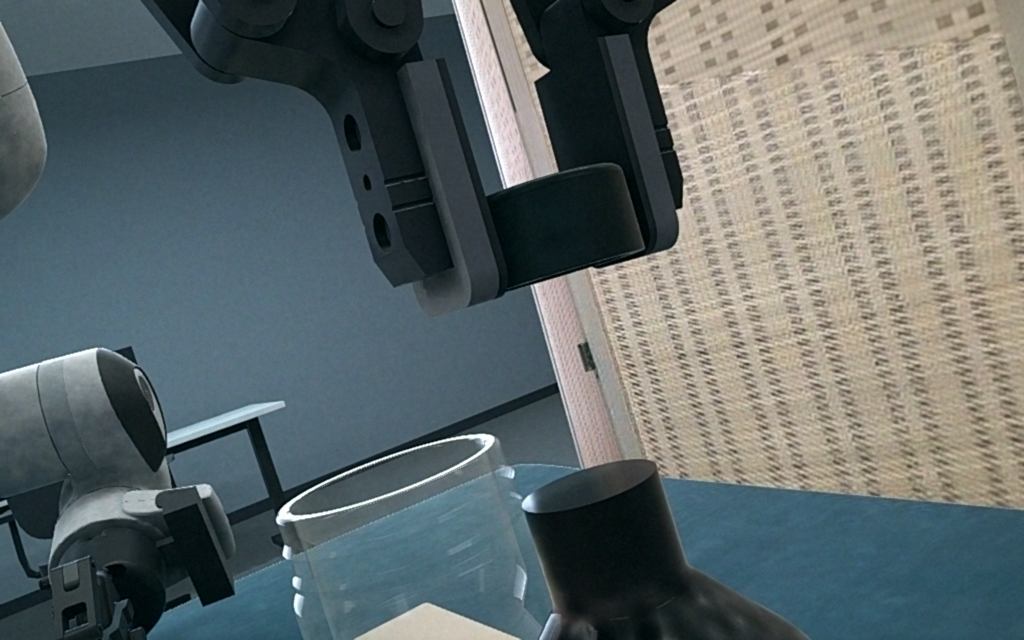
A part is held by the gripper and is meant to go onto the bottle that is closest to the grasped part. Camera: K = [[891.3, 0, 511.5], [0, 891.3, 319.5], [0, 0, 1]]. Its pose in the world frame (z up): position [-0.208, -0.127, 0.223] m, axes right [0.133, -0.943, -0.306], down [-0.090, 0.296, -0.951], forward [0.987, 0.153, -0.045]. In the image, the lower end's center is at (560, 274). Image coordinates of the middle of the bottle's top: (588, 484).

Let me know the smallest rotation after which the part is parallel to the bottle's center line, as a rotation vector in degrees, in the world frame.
[-1, -2, 0]
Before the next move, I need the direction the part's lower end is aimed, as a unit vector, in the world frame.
[-0.04, 0.02, -1.00]
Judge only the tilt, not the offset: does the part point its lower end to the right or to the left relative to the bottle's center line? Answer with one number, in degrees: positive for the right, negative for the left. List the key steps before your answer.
Lower end at (560, 274)
10 mm back along its center line: (543, 218)
If it were straight, that would be at (542, 218)
The difference has a component of 1.1 px to the right
At about 5.91 px/mm, that's 1.1 / 5.91 = 0.2 mm
Its top leans asin(0.2 / 10) = 1° that way, so its lower end points to the left
Final answer: -1
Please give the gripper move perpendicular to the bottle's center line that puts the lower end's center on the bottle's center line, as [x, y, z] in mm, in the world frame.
[-1.6, 6.1, 0.0]
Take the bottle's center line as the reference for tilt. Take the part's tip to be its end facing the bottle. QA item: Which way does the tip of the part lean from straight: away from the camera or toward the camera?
The tip leans 2° toward the camera.
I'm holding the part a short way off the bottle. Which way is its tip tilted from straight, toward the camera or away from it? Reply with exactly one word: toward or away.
toward
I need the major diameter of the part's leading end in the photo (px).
176
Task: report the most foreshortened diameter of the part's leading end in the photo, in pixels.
4
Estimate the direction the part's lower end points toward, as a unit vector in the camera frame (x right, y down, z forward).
[0.29, 0.96, 0.01]
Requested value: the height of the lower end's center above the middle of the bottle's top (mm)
35.6
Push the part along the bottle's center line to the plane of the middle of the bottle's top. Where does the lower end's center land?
(623, 472)
